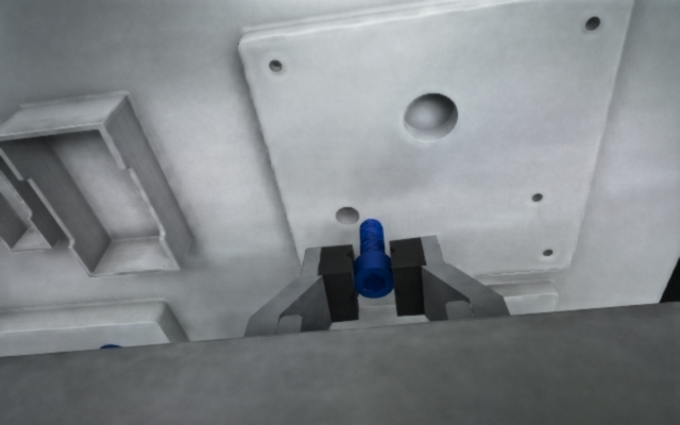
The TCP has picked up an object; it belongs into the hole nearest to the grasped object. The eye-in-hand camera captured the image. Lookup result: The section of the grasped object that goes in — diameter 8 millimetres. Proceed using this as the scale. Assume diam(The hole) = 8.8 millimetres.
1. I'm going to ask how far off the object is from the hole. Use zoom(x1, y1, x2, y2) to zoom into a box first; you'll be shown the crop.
zoom(300, 150, 460, 310)
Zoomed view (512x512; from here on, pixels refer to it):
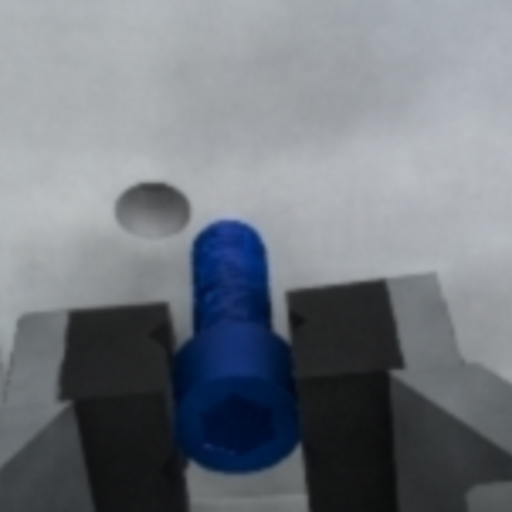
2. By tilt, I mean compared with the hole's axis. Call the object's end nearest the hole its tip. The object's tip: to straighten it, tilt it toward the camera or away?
Toward, by 7°.
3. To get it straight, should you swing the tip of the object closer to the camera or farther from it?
closer
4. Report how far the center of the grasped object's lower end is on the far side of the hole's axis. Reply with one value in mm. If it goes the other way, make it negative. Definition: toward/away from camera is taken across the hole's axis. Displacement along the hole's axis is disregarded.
-7
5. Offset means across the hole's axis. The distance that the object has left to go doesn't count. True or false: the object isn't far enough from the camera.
True
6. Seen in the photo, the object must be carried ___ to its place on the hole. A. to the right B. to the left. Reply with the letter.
B
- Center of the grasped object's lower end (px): (228,250)
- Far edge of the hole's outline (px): (153,240)
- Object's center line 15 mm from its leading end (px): (233,337)
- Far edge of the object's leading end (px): (228,281)
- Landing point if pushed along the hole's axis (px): (226,168)
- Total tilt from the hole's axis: 7 deg
